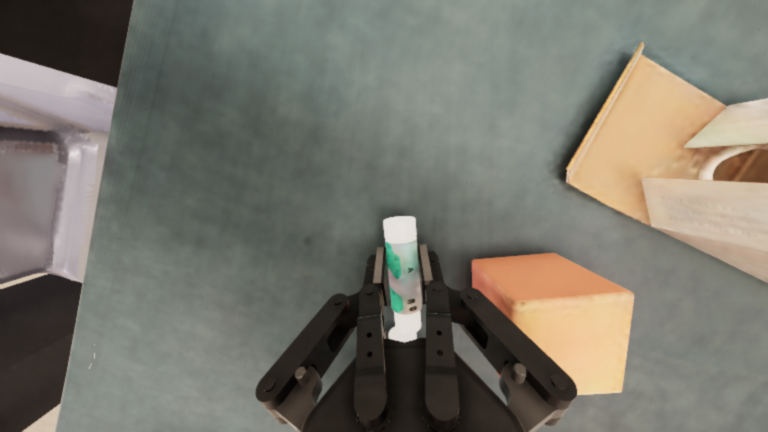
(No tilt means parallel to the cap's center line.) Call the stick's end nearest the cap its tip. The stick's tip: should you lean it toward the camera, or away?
away
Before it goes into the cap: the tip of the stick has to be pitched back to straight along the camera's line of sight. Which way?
Away from the lens
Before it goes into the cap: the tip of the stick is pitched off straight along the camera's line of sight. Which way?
Toward the lens
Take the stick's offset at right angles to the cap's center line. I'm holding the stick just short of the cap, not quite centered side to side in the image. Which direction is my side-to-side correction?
Leftward.
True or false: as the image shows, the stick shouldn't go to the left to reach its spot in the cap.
False
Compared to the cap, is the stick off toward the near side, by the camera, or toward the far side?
Toward the near side, 11.3 mm.
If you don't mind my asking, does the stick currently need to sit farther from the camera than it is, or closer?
farther
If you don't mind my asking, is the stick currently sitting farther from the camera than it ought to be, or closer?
closer
